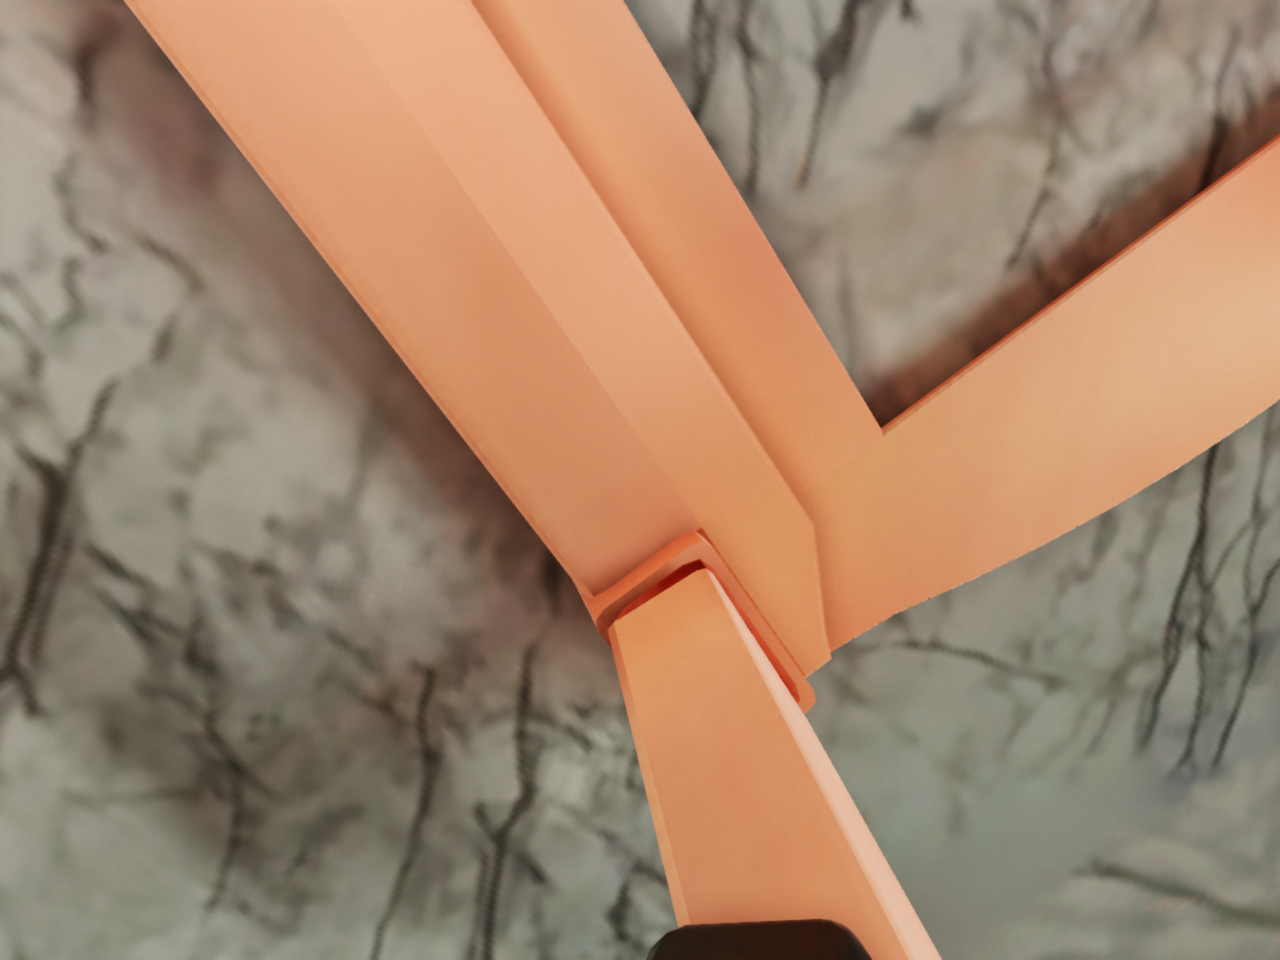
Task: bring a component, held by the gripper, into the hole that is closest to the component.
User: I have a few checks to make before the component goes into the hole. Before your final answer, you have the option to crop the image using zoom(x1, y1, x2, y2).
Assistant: zoom(480, 450, 980, 950)
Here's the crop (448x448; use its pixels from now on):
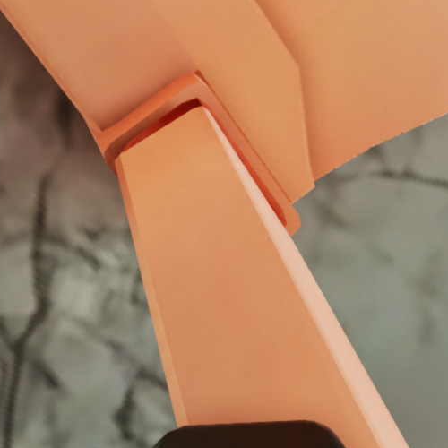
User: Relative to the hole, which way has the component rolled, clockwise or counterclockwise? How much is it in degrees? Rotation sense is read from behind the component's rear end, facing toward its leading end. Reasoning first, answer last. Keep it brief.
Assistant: Across its leading end, its midline runs from [161, 234] to [252, 178]
Matched to the hole, that would run from [163, 236] to [251, 176]
So it's rolled about 2° clockwise
Answer: 2° clockwise
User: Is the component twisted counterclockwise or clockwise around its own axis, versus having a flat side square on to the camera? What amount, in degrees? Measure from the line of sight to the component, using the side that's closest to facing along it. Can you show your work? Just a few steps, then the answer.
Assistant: Across its leading end, its midline runs from [161, 234] to [252, 178]
Square to the camera, that would run from [157, 226] to [256, 185]
So it's rolled about 10° counterclockwise
Answer: 10° counterclockwise
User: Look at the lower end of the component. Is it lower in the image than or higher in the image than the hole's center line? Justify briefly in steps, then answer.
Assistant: Leading end at [206, 206], hole at [206, 190]
Gap along the axis ≈ 9.0 mm
Pushed straight in, it lands at [193, 186]
Its miss has a component of 5.3 px toward the top of the picture
Scale that way ≈ 4.72 px/mm
Offset = 5.3 / 4.72 = 1.1 mm
Answer: higher
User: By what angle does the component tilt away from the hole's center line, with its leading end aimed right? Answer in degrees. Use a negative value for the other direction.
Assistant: 7
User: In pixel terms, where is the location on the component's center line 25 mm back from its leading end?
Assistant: [235, 274]
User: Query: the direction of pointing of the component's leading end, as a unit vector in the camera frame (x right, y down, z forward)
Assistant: [-0.12, -0.27, 0.96]
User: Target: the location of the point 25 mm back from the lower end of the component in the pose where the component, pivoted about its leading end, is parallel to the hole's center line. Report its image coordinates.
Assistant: [252, 273]
